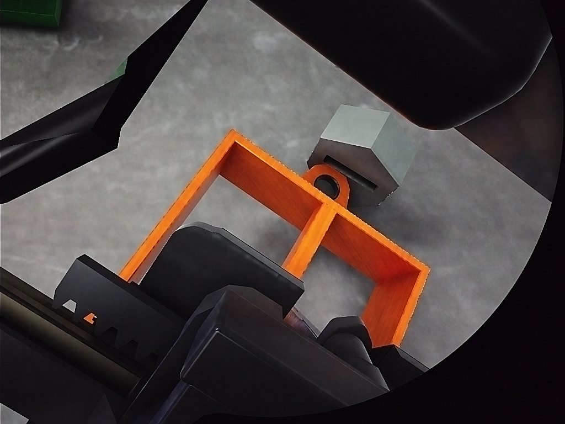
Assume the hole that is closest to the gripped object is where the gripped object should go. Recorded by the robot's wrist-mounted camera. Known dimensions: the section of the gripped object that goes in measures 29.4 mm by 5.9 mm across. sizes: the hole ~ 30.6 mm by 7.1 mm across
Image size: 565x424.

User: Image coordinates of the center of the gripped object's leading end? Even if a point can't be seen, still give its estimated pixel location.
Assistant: (334, 172)
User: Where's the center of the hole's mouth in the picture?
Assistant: (350, 173)
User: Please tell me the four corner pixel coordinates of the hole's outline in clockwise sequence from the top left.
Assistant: (326, 154), (379, 186), (373, 192), (322, 161)
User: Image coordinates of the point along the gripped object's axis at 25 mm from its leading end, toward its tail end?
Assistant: (313, 209)
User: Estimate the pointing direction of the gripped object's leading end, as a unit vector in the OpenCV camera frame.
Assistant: [0.48, -0.77, 0.42]
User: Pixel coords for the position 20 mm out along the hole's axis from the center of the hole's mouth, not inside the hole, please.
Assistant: (333, 203)
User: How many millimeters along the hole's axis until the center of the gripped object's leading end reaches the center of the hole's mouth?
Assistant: 1.1 mm
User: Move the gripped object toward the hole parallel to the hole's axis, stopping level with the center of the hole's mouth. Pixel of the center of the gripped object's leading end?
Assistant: (335, 170)
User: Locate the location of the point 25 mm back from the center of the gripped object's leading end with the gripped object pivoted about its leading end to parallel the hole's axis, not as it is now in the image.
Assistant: (312, 209)
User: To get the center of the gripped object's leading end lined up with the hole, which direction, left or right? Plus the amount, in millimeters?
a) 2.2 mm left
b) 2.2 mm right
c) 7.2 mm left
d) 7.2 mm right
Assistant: d
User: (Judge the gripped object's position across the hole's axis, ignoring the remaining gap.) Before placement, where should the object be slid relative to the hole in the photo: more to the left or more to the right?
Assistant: It should be slid more to the right.
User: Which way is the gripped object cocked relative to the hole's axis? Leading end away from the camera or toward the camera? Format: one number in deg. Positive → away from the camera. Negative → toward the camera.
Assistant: 0
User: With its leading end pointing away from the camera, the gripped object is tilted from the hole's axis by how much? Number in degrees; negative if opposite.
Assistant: 0
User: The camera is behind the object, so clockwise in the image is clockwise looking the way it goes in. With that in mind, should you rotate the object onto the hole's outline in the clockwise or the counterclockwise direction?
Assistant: Rotate it in the counterclockwise direction.
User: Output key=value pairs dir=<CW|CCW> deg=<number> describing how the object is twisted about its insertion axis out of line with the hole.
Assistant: dir=CW deg=7
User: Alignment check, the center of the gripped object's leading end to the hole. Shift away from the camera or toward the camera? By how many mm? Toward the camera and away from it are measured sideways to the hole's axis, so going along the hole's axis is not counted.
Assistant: Toward, 4.3 mm
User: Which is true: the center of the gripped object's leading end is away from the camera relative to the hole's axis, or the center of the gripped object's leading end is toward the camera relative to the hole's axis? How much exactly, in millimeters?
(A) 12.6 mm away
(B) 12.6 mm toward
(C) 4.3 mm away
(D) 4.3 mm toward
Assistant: C
